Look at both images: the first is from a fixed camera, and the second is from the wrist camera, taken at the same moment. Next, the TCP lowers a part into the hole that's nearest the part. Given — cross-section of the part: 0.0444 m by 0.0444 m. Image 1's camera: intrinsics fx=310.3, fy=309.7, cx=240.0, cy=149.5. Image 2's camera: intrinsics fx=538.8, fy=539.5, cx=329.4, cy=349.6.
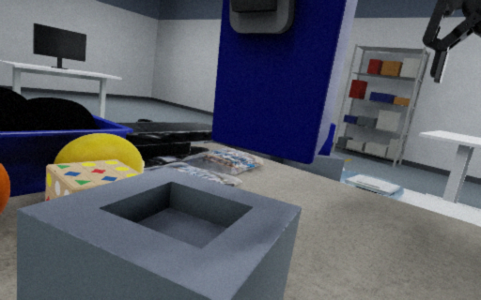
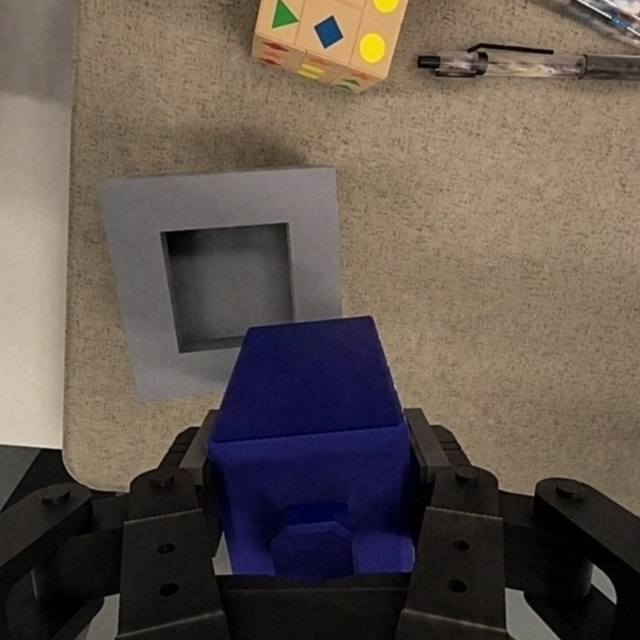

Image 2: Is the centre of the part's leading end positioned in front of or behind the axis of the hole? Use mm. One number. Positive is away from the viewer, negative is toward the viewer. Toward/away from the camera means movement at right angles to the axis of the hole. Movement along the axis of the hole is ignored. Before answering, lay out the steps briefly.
Image 2: leading end at (316,378), hole at (232,289)
Image 1: leading end at (273,139), hole at (183,207)
Let g be the gap along the axis, d the offset away from image 2's camera, and s the offset to the right in image 2
s ≈ 23.9 mm
In image 2 it looks 31.1 mm out along the axis: 0.23 g + 0.95 d - 0.23 s = 31.1
In image 1 it looks 35.2 mm out along the axis: 0.92 g - 0.17 d + 0.36 s = 35.2
Solving: g = 34.5 mm, d = 30.2 mm
=> 30.2

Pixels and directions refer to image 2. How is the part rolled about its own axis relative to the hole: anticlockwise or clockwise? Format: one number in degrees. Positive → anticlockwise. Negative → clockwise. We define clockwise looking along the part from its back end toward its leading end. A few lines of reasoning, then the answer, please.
Across its leading end, its midline runs from (255,384) to (377,372)
Matched to the hole, that would run from (255,381) to (377,374)
So it's rolled about 2° anticlockwise
=> 2

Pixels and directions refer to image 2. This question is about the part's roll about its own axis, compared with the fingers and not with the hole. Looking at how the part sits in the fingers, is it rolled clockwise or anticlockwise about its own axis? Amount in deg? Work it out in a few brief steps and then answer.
Across its leading end, its midline runs from (255,384) to (377,372)
Square in the fingers, that would run from (255,378) to (377,377)
So it's rolled about 6° anticlockwise
=> Anticlockwise, 6 degrees

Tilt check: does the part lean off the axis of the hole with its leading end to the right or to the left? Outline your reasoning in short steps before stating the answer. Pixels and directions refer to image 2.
Leading end at (316,378)
50 mm back along its center line: (316,452)
If it were straight, that would be at (341,446)
The difference has a component of 25.7 px to the left
At about 3.59 px/mm, that's 25.7 / 3.59 = 7.2 mm
Its back end leans asin(7.2 / 50) = 8° that way, so its leading end points to the right
=> Right
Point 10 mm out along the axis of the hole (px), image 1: (185,186)
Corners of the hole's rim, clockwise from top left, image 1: (97,208), (171,181), (254,207), (201,249)
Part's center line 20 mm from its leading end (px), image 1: (280,97)
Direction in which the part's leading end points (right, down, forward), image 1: [-0.11, 0.93, 0.34]
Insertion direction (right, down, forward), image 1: [-0.15, 0.97, 0.21]
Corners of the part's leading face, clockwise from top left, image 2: (246,326), (373,314), (380,425), (264,436)
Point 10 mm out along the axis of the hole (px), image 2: (232,295)
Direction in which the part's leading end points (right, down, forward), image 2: [-0.02, -0.36, 0.93]
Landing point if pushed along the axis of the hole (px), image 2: (304,347)
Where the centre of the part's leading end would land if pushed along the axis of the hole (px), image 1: (261,207)

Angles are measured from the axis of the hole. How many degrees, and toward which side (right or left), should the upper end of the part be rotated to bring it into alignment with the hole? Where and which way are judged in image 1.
2° to the right

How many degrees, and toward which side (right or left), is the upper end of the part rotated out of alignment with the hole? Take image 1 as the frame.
2° to the left
